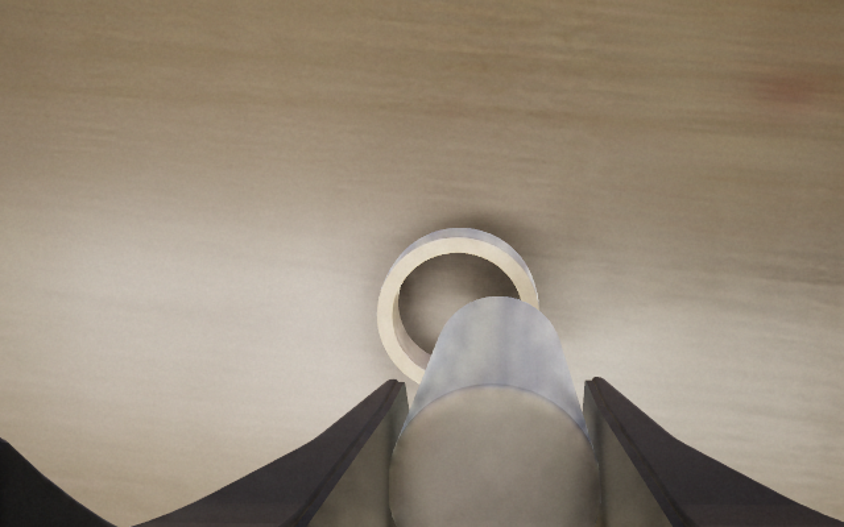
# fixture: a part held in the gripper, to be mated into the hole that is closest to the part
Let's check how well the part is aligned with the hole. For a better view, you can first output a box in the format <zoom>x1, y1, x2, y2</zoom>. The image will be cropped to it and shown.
<zoom>250, 27, 750, 527</zoom>
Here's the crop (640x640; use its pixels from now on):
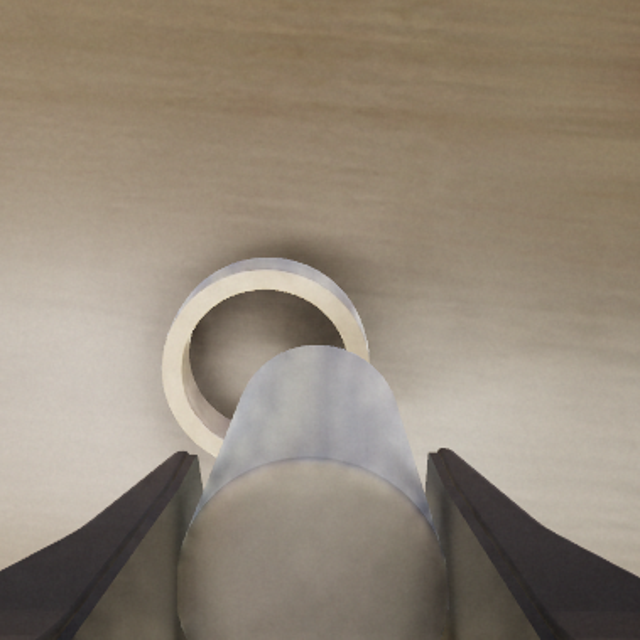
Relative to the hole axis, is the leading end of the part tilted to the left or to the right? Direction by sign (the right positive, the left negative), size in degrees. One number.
+1
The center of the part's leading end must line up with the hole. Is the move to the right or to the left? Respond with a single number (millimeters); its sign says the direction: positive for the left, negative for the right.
+10
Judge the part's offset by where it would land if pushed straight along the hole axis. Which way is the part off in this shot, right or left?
It's off to the right.
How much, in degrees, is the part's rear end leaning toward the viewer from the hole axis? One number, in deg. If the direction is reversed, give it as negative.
+5
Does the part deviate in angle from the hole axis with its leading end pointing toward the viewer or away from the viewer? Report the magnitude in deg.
Away, 5°
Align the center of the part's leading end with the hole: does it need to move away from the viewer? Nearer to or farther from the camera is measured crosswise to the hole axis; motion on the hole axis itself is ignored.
No
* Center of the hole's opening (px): (265, 371)
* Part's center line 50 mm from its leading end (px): (316, 498)
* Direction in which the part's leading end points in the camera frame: [0.09, -0.11, 0.99]
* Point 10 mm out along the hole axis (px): (263, 385)
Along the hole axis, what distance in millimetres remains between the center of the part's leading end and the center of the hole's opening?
Unclear from nearly end-on: roughly 14 to 38 mm. A look from the side would help.
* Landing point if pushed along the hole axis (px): (316, 397)
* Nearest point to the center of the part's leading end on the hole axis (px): (261, 396)
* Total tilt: 5°
